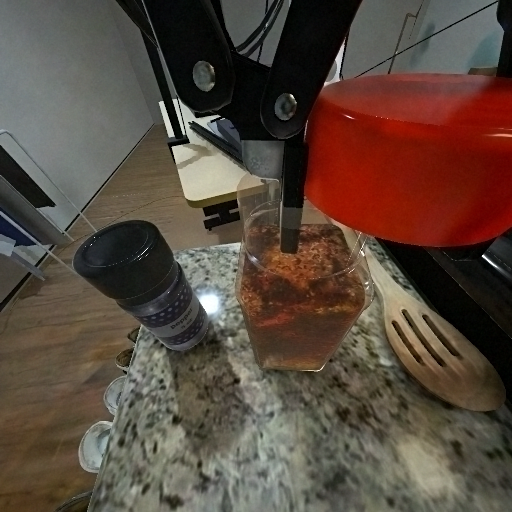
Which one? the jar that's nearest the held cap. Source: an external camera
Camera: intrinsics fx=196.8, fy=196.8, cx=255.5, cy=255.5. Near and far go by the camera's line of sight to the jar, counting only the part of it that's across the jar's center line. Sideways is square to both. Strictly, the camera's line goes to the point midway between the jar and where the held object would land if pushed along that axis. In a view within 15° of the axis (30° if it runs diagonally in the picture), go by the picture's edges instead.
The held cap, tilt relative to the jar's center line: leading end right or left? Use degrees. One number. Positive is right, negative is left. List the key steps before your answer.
Leading end at [390, 182]
20 mm back along its center line: [430, 102]
If it were straight, that would be at [427, 102]
The difference has a component of 2.4 px right
At about 5.01 px/mm, that's 2.4 / 5.01 = 0.5 mm
Its top leans asin(0.5 / 20) = 1° that way, so its leading end points left
Answer: -1
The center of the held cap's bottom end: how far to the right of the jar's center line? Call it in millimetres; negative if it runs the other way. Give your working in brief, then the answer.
Leading end at [390, 182], jar at [306, 183]
Gap along the axis ≈ 3.3 mm
Pushed straight on, it lands at [386, 191]
Its miss has a component of 79.4 px right
Scale that way ≈ 3.11 px/mm
Offset = 79.4 / 3.11 = 25.5 mm
Answer: 25.5
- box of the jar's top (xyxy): [236, 155, 385, 230]
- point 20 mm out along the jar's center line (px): [314, 117]
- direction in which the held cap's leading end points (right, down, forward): [0.05, 0.66, 0.75]
